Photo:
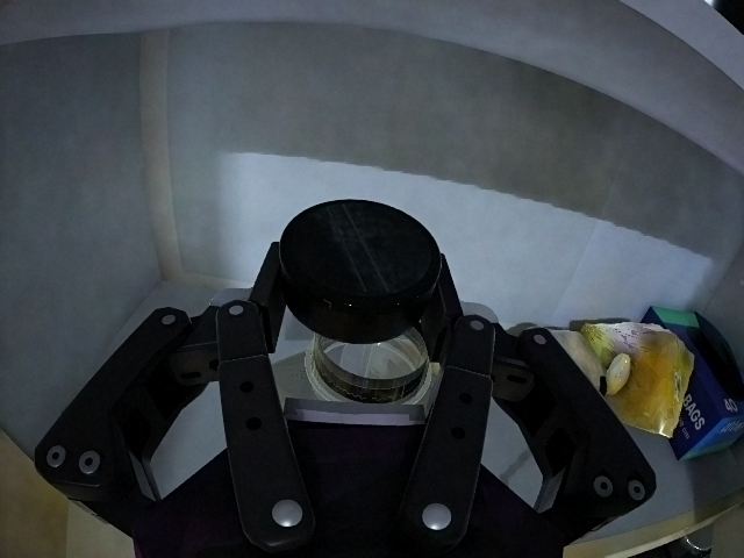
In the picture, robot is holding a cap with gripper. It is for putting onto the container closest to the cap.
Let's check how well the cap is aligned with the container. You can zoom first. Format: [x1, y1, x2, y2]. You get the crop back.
[220, 180, 510, 470]
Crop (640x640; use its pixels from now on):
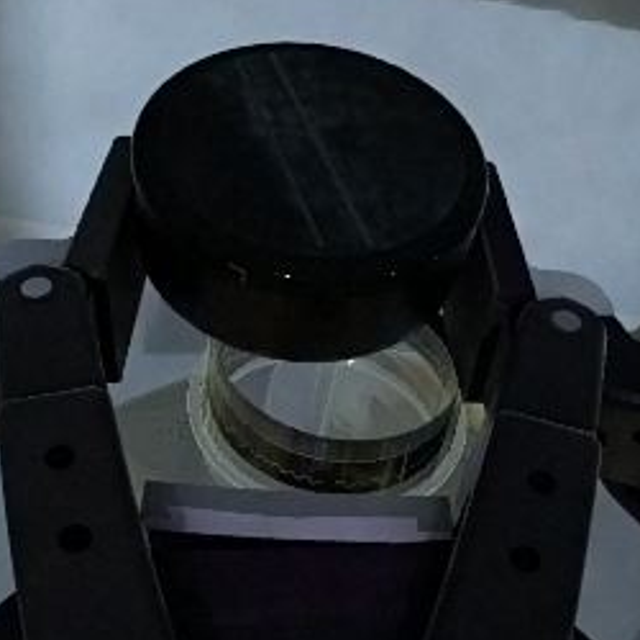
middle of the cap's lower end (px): (300, 227)
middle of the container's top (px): (341, 343)
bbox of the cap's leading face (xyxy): [137, 123, 458, 365]
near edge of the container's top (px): (328, 445)
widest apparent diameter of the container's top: 265 px
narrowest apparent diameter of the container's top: 182 px
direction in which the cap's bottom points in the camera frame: [-0.14, 0.69, 0.71]
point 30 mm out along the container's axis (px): (369, 207)
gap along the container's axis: 23 mm
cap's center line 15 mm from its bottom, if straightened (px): (311, 149)
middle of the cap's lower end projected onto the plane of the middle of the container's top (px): (285, 327)

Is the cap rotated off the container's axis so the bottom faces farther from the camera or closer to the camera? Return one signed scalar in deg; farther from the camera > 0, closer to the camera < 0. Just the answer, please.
11

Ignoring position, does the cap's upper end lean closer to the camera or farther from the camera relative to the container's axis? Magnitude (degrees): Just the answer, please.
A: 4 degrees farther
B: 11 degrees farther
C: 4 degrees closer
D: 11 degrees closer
D

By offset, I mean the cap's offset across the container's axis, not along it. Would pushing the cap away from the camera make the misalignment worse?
Yes
